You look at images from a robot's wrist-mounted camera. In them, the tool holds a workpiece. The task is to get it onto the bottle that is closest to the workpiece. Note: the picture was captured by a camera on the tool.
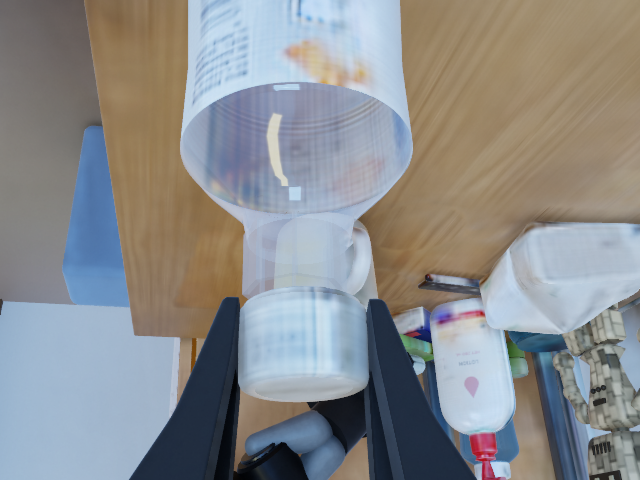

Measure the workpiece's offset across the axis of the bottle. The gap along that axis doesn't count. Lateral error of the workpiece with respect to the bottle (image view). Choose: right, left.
Right
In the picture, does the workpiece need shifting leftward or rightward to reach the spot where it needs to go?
It needs shifting leftward.
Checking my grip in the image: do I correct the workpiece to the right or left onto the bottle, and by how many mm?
Left, 1.6 mm
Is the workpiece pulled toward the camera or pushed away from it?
pushed
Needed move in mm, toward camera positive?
1.8 mm
